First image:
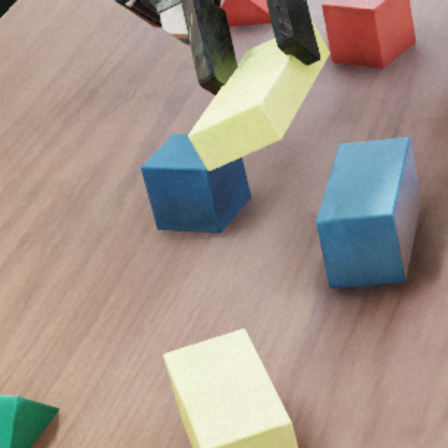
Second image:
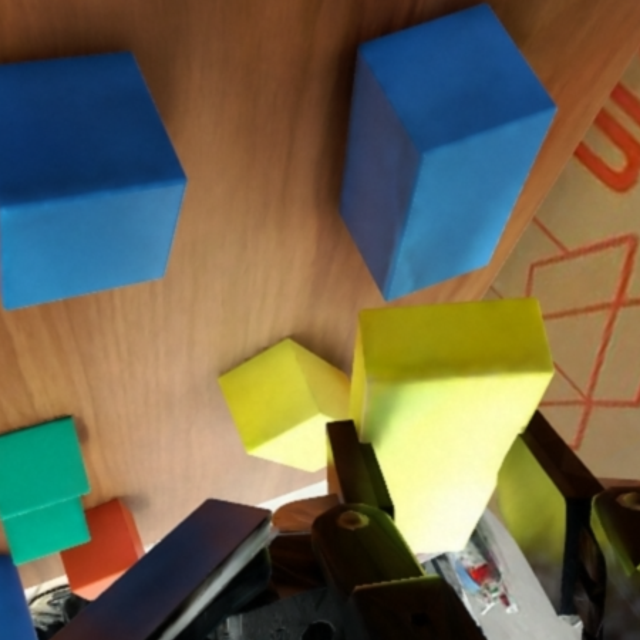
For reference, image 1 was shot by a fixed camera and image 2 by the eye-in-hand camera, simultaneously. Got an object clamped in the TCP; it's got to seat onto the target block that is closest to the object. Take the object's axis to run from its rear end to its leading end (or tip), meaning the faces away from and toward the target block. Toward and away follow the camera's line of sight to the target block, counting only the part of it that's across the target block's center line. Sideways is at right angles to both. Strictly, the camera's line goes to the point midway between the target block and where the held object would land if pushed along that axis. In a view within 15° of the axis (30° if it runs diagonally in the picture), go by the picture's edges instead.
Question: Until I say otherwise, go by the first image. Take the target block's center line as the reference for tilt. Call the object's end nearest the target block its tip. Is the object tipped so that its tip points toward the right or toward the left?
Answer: Its tip points toward the right.
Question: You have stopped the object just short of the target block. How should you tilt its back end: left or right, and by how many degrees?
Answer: Right, 16°
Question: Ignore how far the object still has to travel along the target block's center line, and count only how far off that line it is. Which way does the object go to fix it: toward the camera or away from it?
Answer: Away from the camera, 3 mm.
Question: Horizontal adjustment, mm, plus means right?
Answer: 27 mm
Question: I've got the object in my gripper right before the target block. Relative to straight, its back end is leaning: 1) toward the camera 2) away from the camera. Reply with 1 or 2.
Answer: 2
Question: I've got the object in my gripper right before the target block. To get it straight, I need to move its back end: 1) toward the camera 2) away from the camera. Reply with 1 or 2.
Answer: 1
